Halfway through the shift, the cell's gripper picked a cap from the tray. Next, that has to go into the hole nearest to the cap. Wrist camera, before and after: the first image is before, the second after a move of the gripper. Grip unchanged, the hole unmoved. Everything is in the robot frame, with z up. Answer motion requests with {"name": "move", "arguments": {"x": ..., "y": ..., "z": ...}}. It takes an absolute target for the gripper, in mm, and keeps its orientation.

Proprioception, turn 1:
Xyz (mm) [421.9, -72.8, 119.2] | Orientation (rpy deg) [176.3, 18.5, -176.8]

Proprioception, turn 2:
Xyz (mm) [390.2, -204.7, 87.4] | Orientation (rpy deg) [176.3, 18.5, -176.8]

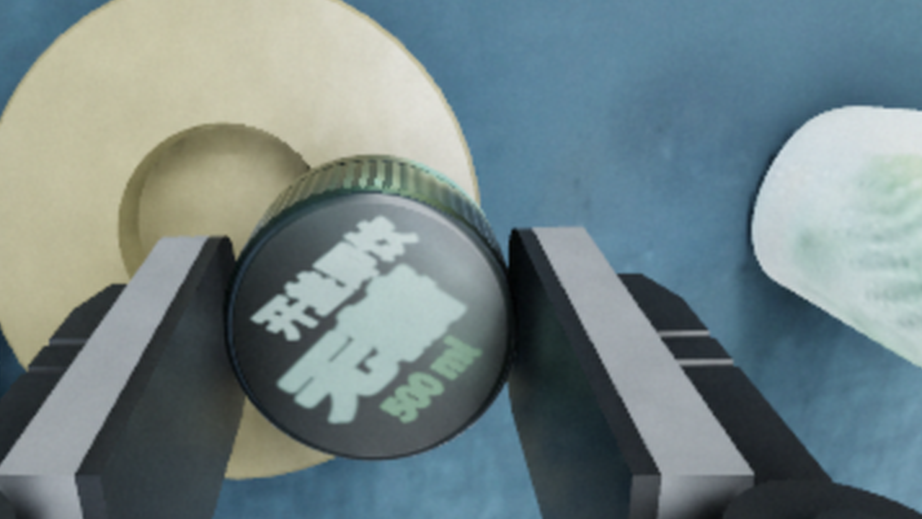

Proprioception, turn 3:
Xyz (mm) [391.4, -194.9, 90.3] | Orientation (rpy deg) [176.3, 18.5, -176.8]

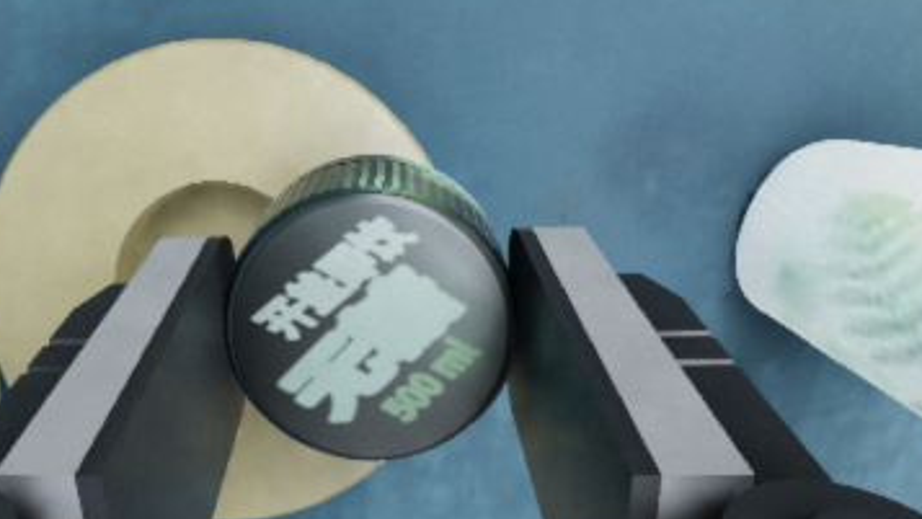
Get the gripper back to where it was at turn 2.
{"name": "move", "arguments": {"x": 390.2, "y": -204.7, "z": 87.4}}
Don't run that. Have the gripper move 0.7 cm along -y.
{"name": "move", "arguments": {"x": 391.4, "y": -201.9, "z": 90.3}}
